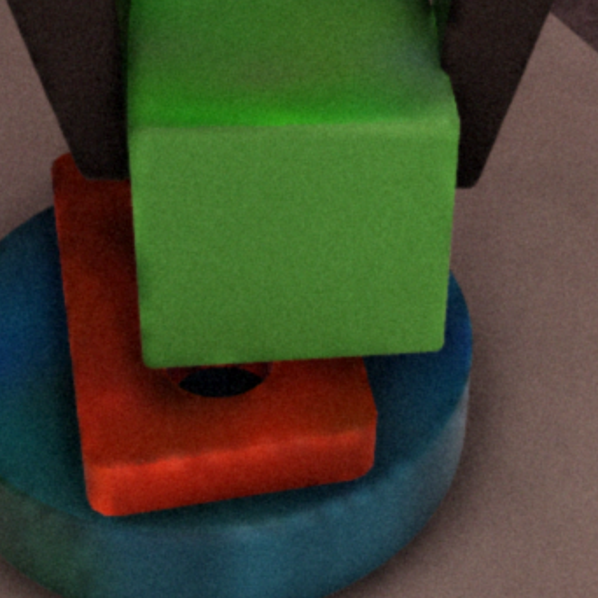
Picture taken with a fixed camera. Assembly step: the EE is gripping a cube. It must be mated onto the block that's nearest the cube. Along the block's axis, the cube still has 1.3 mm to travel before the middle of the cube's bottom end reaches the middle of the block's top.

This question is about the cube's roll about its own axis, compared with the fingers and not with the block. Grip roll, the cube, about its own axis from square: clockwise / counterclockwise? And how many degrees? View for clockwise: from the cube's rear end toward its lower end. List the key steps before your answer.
Across its lower end, its midline runs from (142, 277) to (426, 264)
Square in the fingers, that would run from (142, 269) to (427, 272)
So it's rolled about 5° counterclockwise
Final answer: 5° counterclockwise
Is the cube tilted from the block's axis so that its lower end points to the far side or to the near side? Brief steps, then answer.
If it were straight, the cube would be seen about 46° from end-on
It's seen about 50° from end-on
Its rear end leans 50 - 46 = 4° to the far side, so its lower end points to the near side
Final answer: near side
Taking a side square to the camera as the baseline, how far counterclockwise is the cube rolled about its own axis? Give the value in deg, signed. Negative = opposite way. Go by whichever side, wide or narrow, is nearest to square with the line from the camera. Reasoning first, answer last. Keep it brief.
Across its lower end, its midline runs from (142, 277) to (426, 264)
Square to the camera, that would run from (142, 270) to (427, 270)
So it's rolled about 4° counterclockwise
Final answer: 4
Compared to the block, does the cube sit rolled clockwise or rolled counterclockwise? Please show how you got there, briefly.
Across its lower end, its midline runs from (142, 277) to (426, 264)
Matched to the block, that would run from (142, 285) to (423, 256)
So it's rolled about 5° clockwise
Final answer: clockwise
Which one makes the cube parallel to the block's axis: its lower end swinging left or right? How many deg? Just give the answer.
1° right
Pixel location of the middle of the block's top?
(206, 280)
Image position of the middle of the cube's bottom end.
(287, 270)
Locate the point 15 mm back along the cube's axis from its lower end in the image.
(288, 147)
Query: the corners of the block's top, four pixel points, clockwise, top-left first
(46, 150), (303, 127), (384, 427), (82, 472)
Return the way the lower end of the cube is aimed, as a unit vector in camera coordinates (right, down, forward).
[-0.16, 0.79, 0.60]
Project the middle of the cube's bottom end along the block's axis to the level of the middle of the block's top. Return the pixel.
(287, 279)
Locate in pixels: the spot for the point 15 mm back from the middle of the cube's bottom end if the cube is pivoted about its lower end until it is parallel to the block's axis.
(287, 154)
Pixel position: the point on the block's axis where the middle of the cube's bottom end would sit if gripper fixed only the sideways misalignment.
(205, 271)
